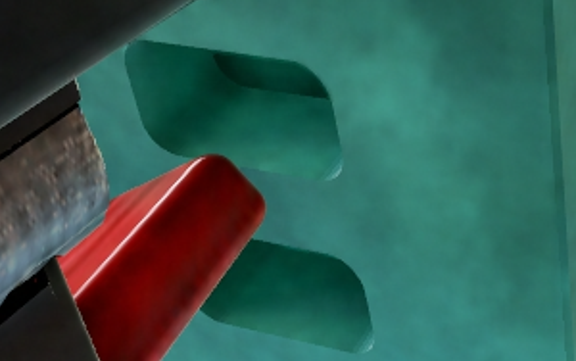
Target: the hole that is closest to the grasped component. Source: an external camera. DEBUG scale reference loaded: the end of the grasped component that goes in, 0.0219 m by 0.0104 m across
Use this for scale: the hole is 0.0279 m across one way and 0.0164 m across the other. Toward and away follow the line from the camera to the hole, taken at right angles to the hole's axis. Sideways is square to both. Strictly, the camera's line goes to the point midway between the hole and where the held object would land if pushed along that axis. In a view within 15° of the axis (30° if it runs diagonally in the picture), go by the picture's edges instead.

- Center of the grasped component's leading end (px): (194, 197)
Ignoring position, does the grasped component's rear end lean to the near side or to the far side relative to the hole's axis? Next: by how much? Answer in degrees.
Far side, 1 degree
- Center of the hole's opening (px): (231, 110)
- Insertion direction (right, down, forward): [0.36, -0.49, 0.79]
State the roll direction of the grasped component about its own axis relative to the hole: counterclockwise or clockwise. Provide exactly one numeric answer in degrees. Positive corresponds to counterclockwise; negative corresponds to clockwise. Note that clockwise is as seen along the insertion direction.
32
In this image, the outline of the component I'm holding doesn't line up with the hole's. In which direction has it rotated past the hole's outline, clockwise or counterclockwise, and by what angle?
Counterclockwise, 32°.
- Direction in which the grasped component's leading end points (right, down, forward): [0.33, -0.55, 0.77]
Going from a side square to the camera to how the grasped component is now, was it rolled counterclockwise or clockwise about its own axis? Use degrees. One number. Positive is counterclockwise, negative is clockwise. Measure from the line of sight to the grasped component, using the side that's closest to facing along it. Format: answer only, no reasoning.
-17
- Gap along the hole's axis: 12 mm
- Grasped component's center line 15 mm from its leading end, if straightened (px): (111, 287)
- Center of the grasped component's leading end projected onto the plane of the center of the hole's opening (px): (248, 139)
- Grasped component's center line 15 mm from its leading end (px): (116, 295)
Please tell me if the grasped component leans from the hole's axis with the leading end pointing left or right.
Left
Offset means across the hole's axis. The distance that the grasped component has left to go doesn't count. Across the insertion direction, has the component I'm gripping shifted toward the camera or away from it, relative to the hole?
It has shifted away from the camera.
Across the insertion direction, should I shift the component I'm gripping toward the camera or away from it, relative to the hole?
I should shift it toward the camera.
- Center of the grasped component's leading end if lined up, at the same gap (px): (175, 167)
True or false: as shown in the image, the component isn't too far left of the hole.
True
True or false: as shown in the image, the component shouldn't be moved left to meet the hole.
False
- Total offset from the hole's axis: 4 mm
